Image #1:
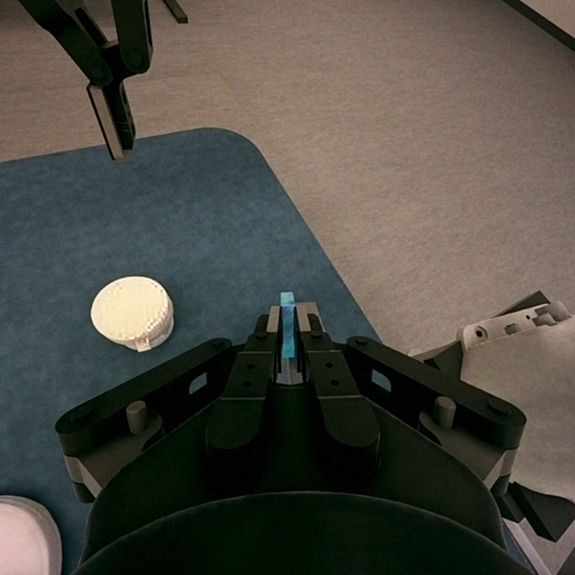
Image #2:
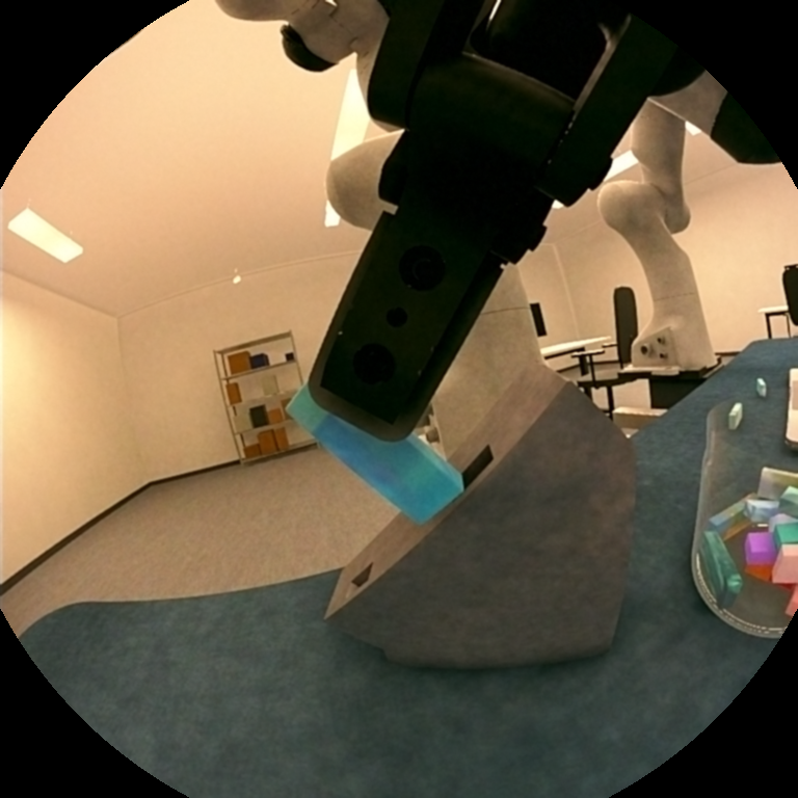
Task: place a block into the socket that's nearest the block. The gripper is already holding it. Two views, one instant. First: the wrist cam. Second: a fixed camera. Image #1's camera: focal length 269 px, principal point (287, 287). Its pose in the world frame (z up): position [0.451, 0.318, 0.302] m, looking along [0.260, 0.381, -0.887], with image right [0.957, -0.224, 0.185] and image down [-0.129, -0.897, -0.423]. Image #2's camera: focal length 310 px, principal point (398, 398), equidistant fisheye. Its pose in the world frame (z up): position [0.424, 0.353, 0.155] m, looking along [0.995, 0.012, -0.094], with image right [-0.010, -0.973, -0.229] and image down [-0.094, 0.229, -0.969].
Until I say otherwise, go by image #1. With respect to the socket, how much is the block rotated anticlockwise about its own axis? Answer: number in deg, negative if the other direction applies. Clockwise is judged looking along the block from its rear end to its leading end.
1
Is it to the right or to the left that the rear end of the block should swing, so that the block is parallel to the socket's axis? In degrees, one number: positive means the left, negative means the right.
1
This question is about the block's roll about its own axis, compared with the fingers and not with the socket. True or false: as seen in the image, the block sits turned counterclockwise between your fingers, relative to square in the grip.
True
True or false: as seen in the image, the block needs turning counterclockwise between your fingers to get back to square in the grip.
False
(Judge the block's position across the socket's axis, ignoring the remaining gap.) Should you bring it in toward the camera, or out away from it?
In toward the camera
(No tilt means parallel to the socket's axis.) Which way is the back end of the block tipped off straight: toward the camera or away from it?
The back end is tipped toward the camera.
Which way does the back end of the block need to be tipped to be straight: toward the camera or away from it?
The back end needs to be tipped away from the camera.
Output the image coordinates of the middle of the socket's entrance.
(300, 361)
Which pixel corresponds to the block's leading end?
(287, 349)
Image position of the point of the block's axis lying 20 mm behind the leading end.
(287, 327)
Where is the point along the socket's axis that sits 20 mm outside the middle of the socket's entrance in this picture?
(301, 335)
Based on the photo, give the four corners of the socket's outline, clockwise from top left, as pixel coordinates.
(293, 353), (306, 352), (309, 369), (294, 369)
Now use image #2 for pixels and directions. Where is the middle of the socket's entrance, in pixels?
(470, 473)
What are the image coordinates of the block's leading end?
(441, 500)
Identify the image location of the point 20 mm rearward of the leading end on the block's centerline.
(379, 448)
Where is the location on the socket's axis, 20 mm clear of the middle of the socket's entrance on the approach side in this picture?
(408, 430)
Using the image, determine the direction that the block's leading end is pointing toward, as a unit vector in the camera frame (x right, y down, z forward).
[0.74, 0.67, 0.10]
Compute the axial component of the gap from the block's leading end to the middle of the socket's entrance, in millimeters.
4
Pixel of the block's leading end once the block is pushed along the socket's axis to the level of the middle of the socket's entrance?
(454, 509)
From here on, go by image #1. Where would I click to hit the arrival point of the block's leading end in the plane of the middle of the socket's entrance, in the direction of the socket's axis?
(287, 354)
